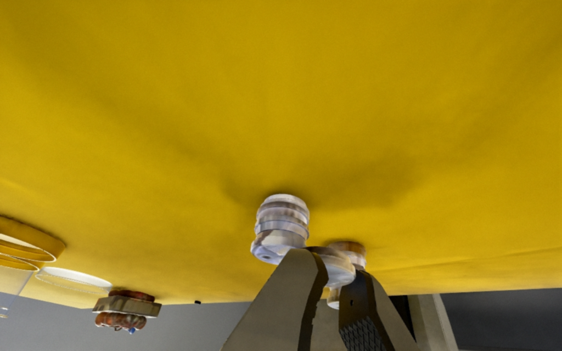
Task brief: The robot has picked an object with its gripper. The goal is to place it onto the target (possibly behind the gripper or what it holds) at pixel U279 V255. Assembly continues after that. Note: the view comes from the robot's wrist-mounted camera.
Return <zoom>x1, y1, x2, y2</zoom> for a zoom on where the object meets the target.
<zoom>230, 121, 460, 351</zoom>
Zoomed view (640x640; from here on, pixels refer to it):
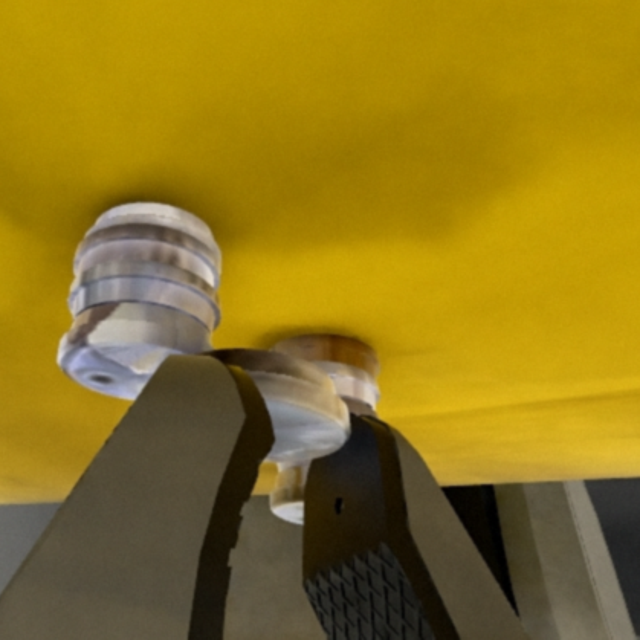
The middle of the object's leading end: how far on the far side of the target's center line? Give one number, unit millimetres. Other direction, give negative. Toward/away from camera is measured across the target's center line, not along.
-7.8
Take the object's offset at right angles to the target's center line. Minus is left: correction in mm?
-16.9 mm
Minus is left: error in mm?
16.9 mm
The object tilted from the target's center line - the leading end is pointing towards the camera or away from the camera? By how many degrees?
away, 1°
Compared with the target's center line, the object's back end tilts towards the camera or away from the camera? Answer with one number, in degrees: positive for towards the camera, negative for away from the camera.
1
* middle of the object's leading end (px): (249, 384)
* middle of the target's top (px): (136, 375)
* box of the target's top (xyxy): [55, 339, 219, 404]
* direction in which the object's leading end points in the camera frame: [0.12, -0.72, 0.68]
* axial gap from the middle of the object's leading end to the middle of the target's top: 2.7 mm
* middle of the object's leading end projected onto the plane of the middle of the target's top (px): (249, 366)
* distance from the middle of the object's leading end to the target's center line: 18.6 mm
